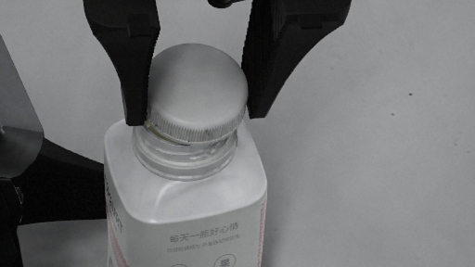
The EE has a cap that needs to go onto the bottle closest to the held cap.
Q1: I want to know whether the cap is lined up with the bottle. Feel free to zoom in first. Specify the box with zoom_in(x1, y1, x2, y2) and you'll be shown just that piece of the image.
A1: zoom_in(80, 0, 310, 230)
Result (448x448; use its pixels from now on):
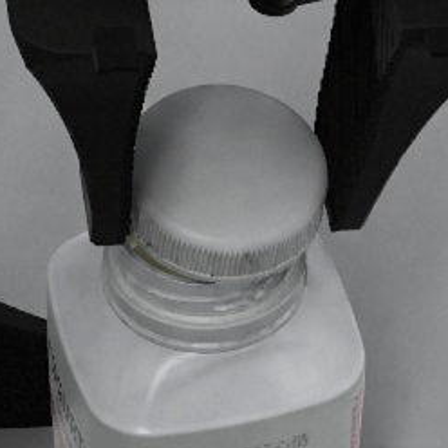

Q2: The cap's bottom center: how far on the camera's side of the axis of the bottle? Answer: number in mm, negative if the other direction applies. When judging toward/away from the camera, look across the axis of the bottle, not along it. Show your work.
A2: Bottom at (220, 197), bottle at (205, 217)
Gap along the axis ≈ 5.8 mm
Pushed straight on, it lands at (219, 218)
Its miss has a component of 1.1 px towards the camera
Scale that way ≈ 3.74 px/mm
Offset = 1.1 / 3.74 = 0.3 mm
Answer: 0.3

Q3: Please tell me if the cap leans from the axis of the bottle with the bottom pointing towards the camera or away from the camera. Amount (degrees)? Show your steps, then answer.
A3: If it were straight, the cap would be seen about 44° from end-on
It's seen about 36° from end-on
Its top leans 44 - 36 = 8° towards the camera, so its bottom points away from the camera
Answer: 8 deg away

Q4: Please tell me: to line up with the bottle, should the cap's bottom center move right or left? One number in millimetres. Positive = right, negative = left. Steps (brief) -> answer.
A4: Bottom at (220, 197), bottle at (205, 217)
Gap along the axis ≈ 5.8 mm
Pushed straight on, it lands at (219, 218)
Its miss has a component of 14.3 px right
Scale that way ≈ 5.19 px/mm
Offset = 14.3 / 5.19 = 2.8 mm
Answer: -2.8

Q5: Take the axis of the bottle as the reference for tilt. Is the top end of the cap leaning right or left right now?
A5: Right

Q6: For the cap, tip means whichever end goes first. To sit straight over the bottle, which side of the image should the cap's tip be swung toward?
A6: Right

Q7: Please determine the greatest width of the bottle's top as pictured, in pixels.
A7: 184

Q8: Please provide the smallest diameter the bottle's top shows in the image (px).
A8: 132

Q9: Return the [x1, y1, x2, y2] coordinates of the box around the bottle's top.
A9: [113, 152, 297, 285]

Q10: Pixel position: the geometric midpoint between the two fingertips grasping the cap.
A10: (220, 195)

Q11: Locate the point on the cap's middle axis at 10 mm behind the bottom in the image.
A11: (225, 167)

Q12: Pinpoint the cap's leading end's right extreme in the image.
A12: (322, 204)

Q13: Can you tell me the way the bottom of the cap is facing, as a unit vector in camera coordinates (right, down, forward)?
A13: [-0.13, 0.55, 0.82]

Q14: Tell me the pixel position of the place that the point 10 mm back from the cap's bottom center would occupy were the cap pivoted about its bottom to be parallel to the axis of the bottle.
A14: (220, 160)
